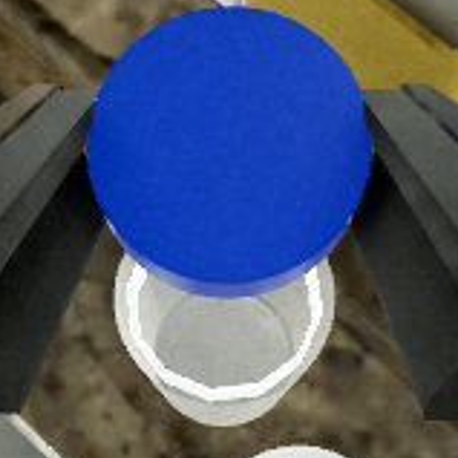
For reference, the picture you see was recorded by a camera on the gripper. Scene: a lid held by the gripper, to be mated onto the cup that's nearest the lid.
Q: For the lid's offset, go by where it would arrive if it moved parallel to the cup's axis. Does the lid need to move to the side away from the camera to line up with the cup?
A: No
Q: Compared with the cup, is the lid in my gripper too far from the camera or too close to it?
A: It's too far from the camera.
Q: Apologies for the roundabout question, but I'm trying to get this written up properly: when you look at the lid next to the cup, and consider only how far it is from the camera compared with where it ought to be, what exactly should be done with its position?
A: Move it closer to the camera
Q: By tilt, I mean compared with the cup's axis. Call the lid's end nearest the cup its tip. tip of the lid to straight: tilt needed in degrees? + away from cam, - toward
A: -5°
